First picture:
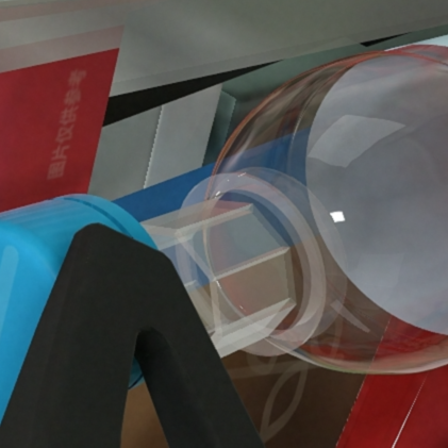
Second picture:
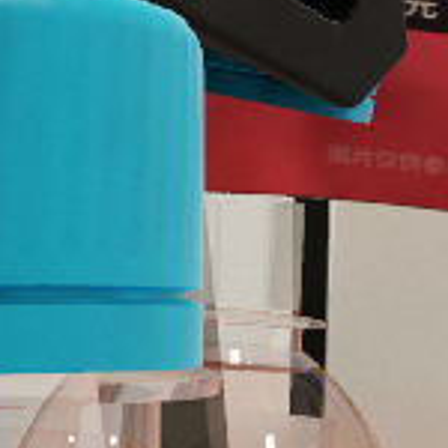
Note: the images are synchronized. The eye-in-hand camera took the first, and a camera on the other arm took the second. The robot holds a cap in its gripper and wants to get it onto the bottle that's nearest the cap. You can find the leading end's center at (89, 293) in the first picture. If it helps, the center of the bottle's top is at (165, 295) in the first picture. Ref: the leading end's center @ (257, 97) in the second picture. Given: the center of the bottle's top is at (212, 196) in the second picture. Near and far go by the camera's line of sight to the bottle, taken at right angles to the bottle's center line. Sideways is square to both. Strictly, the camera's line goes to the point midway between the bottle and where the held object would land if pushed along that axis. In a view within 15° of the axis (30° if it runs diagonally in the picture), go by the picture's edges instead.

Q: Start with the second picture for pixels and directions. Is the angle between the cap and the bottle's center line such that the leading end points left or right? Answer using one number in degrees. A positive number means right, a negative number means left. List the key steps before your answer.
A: Leading end at (257, 97)
10 mm back along its center line: (270, 36)
If it were straight, that would be at (259, 36)
The difference has a component of 11.1 px right
At about 7.83 px/mm, that's 11.1 / 7.83 = 1.4 mm
Its back end leans asin(1.4 / 10) = 8° that way, so its leading end points left
Final answer: -8
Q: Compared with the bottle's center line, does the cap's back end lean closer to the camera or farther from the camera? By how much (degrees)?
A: 10° closer
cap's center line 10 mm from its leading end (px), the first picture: (45, 309)
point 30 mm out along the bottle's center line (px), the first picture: (13, 354)
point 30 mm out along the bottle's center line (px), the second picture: (215, 11)
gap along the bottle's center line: 16.4 mm
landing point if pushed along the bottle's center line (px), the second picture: (255, 200)
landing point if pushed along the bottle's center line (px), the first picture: (168, 263)
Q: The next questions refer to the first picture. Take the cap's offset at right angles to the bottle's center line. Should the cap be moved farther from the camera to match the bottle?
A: Yes
